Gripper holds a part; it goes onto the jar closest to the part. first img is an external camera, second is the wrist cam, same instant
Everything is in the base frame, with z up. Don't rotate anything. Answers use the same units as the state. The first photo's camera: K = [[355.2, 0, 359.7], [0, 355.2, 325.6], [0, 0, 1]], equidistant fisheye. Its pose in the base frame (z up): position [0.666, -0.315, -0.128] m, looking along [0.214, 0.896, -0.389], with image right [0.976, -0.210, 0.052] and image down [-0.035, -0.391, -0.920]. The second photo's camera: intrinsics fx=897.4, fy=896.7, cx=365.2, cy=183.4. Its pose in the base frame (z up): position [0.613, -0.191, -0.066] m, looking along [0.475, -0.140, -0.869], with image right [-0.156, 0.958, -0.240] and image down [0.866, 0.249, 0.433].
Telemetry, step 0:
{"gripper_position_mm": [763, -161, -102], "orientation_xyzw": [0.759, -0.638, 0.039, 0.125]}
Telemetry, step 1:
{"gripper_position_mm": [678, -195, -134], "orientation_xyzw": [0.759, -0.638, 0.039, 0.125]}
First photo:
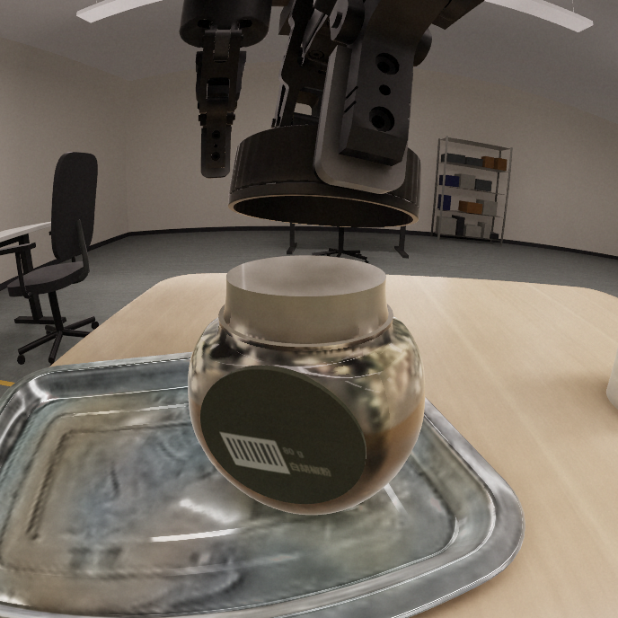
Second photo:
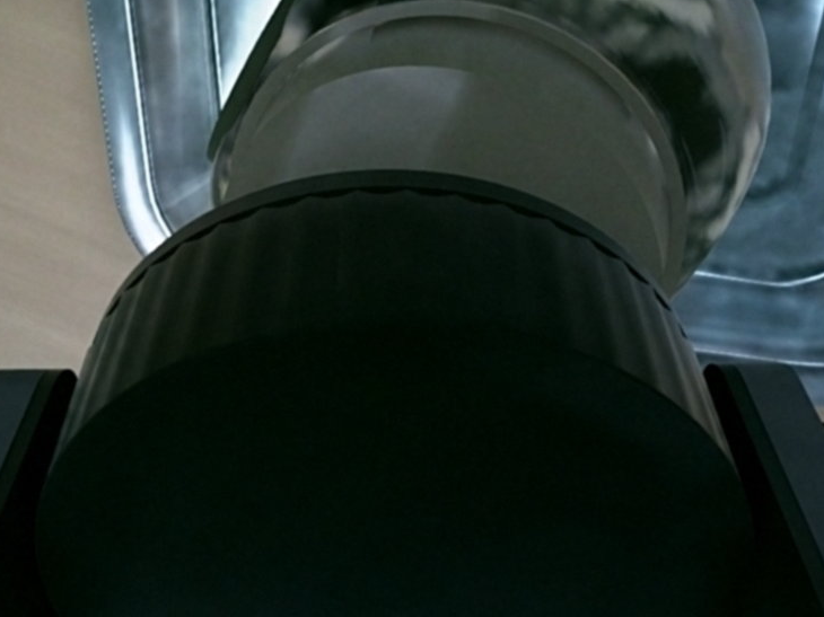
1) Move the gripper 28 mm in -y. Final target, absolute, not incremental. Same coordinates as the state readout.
[678, -223, -134]
